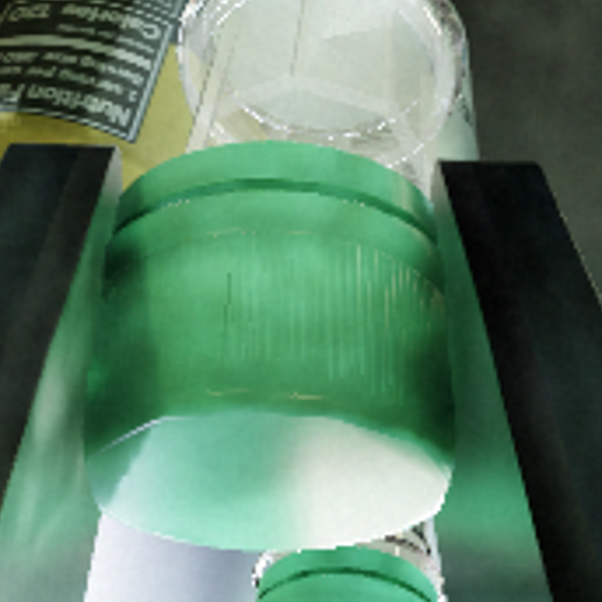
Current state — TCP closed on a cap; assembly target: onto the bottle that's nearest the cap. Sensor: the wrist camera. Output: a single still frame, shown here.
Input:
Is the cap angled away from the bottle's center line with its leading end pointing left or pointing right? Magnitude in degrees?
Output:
Left, 5°

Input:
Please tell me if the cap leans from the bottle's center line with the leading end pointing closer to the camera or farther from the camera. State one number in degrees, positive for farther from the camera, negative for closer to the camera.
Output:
-13

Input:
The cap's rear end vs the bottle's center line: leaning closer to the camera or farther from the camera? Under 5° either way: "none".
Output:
Farther

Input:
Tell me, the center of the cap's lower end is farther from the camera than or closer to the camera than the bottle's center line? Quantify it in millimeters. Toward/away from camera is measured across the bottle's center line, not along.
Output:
Farther, 0.6 mm

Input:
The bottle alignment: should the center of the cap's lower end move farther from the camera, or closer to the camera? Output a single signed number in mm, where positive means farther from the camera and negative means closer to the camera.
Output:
-0.6
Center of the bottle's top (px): (305, 181)
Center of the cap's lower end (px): (275, 244)
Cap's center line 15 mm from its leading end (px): (268, 440)
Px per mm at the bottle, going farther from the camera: 9.6
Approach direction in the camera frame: [0.06, -0.56, 0.83]
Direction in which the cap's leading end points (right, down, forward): [0.00, -0.73, 0.68]
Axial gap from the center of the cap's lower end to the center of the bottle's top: 6.9 mm
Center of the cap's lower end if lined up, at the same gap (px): (298, 241)
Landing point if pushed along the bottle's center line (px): (284, 184)
